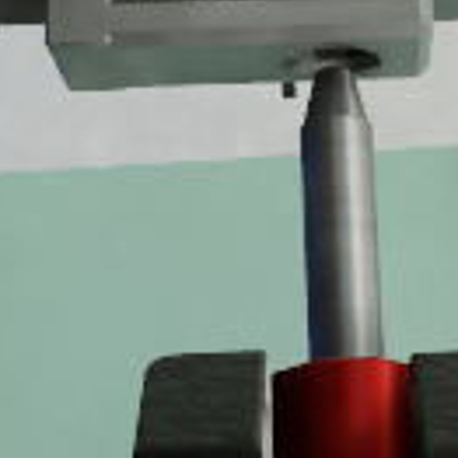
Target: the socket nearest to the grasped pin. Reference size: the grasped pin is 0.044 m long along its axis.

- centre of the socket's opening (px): [331, 60]
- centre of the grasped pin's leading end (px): [333, 71]
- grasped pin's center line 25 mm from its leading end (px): [349, 425]
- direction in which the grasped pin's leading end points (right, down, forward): [-0.04, -0.94, 0.35]
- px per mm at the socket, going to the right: 14.4
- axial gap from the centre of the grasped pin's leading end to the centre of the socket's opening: 1 mm
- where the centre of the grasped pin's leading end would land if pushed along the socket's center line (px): [333, 61]
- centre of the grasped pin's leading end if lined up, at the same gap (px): [331, 70]
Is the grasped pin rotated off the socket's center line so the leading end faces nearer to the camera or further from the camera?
further
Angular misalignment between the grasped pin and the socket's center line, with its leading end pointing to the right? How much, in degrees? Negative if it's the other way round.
-0.7
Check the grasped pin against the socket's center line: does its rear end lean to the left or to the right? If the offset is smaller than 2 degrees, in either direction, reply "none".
none
